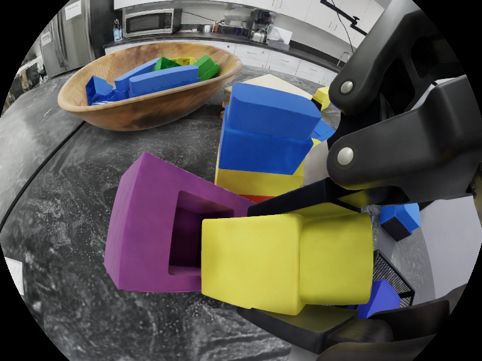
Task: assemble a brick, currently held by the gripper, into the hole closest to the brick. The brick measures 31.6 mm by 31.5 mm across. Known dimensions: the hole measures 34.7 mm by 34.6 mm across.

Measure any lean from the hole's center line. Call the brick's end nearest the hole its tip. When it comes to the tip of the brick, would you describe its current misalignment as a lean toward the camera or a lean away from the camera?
Toward
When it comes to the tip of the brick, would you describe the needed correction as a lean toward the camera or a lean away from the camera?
Away
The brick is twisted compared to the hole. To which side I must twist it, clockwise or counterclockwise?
Clockwise
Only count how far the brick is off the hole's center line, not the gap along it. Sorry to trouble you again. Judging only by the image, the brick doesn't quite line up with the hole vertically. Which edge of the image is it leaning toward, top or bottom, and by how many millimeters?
Bottom, 7.4 mm
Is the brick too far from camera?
Yes
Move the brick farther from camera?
No
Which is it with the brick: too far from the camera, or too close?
Too far from the camera, 9.0 mm.
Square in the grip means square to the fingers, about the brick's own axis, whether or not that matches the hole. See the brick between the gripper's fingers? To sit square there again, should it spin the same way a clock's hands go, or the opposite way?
It should spin the same way as a clock's hands, by 9°.
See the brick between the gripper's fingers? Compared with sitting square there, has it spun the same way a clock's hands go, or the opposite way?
It has spun the opposite way to a clock's hands, by 9°.
